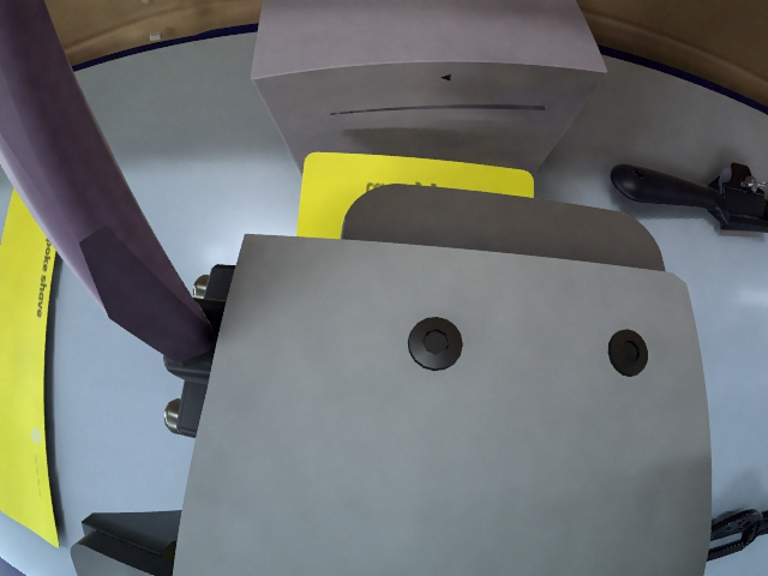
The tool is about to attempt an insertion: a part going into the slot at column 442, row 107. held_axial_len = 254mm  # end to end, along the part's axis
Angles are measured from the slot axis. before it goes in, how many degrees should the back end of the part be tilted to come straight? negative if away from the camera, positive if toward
+8.8°
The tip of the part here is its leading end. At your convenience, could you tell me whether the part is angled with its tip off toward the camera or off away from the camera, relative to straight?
Toward
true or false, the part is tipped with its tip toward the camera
true
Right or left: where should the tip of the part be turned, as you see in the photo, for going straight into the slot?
left
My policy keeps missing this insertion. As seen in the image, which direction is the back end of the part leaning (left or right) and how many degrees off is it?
Left, 9.5 degrees
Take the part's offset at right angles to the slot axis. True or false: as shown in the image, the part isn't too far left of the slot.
False
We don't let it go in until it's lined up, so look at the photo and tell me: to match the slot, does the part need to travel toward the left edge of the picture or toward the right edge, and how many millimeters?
Toward the right edge, 9.0 mm
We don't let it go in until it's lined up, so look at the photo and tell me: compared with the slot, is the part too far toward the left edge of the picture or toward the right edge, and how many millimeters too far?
Toward the left edge, 9.0 mm
